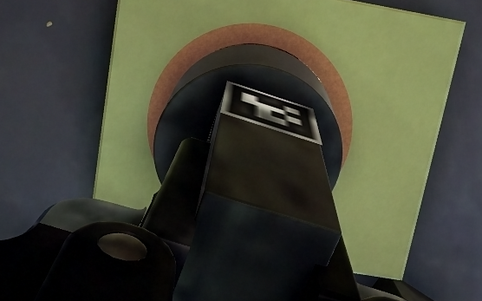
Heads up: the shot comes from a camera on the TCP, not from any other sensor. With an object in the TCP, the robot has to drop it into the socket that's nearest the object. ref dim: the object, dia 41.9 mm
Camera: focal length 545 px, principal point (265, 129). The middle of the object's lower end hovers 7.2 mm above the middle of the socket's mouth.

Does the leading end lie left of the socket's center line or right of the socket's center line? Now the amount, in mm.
0 mm
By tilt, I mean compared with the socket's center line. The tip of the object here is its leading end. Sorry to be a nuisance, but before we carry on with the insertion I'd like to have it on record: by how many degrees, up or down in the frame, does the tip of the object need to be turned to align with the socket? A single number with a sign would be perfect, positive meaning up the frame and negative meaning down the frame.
-10°
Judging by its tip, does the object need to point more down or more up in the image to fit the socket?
down
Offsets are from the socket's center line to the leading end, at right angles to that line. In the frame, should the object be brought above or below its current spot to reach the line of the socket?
Below
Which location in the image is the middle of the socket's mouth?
(250, 128)
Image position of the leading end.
(249, 126)
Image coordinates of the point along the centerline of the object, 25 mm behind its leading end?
(246, 169)
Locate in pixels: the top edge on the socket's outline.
(250, 43)
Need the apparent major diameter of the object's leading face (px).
166
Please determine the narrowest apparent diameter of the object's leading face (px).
154
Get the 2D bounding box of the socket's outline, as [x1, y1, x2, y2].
[166, 44, 333, 207]
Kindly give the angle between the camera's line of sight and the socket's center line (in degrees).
11
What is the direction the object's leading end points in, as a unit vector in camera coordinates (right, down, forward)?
[0.00, -0.37, 0.93]
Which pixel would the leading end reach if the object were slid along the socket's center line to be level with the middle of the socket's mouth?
(249, 120)
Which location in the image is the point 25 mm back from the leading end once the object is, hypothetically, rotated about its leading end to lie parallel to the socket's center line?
(251, 149)
